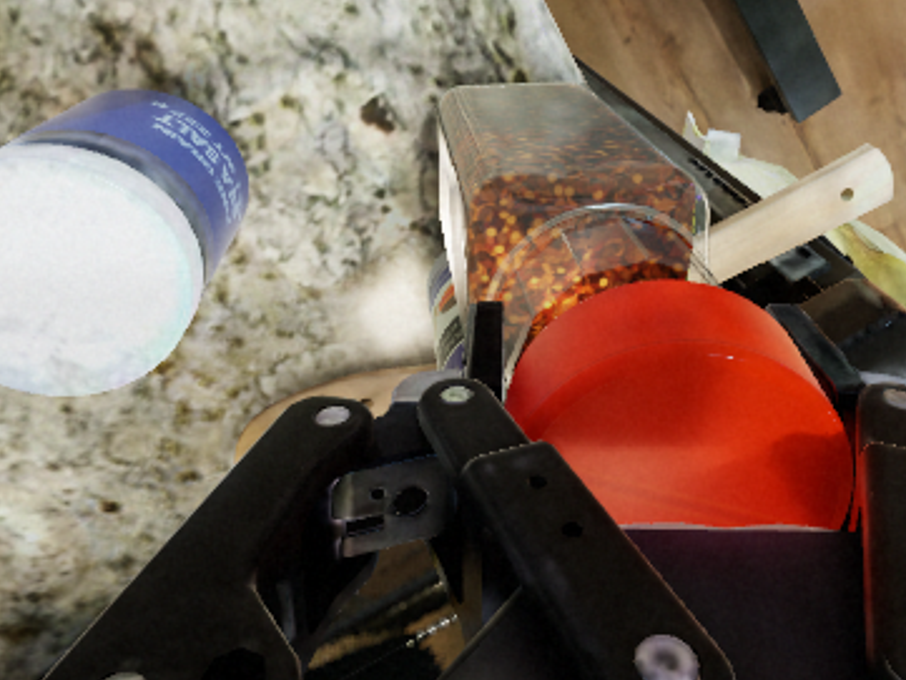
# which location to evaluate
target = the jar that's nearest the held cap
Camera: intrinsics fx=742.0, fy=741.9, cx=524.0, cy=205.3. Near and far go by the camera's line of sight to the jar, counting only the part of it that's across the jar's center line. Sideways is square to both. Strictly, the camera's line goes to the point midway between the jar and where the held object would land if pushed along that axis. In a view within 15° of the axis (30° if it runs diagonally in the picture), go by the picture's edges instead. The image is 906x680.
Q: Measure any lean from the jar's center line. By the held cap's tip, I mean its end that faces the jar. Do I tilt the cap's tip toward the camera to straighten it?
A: Yes.

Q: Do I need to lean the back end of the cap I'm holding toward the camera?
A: No.

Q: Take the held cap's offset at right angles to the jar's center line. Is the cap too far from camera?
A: Yes

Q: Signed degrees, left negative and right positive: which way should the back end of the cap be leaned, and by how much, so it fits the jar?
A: +9°

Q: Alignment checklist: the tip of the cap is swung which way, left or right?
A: right

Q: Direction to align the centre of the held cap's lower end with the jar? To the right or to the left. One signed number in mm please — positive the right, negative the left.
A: -0.1

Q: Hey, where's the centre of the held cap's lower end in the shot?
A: (655, 415)

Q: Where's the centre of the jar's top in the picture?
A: (629, 368)

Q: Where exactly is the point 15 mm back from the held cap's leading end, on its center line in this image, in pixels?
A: (670, 471)

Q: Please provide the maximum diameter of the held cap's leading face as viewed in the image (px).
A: 305

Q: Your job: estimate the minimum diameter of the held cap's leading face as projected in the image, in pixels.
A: 250

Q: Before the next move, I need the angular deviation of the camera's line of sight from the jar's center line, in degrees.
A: 38

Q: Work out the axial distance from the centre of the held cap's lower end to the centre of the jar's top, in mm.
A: 12.3

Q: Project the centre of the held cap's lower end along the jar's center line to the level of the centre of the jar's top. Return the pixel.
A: (635, 377)

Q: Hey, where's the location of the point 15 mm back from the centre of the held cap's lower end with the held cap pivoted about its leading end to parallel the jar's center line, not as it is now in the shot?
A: (685, 471)
